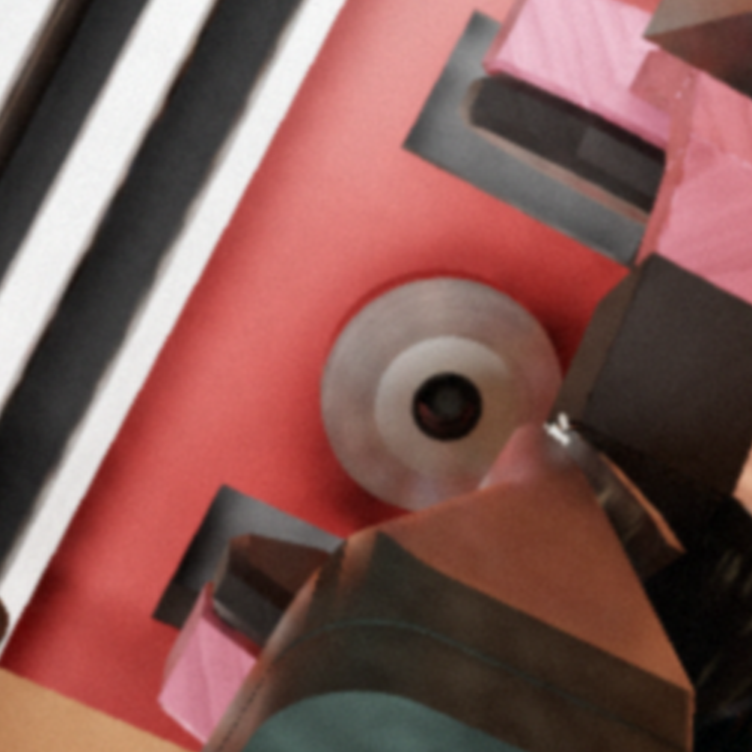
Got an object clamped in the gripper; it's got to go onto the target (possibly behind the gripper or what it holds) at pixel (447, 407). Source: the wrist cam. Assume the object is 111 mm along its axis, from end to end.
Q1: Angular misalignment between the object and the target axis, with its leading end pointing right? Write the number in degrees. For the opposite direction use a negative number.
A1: 0
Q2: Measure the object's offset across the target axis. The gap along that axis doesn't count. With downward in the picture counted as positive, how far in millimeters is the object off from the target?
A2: -6 mm
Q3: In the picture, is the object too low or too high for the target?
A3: It's too high in the picture.
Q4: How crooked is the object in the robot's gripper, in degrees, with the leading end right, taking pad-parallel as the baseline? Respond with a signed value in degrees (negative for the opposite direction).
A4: 0
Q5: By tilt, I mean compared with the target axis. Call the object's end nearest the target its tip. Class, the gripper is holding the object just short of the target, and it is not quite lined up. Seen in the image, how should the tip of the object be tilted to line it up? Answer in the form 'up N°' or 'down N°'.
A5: up 4°
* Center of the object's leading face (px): (473, 380)
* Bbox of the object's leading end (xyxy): [239, 25, 703, 729]
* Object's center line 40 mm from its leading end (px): (507, 423)
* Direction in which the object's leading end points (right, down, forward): [-0.20, -0.10, 0.97]
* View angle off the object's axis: 10°
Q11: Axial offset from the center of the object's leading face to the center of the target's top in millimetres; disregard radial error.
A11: Unclear when looking along the axis: probably 0 to 23 mm. A look from the side would settle it.
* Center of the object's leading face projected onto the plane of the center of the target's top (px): (467, 369)
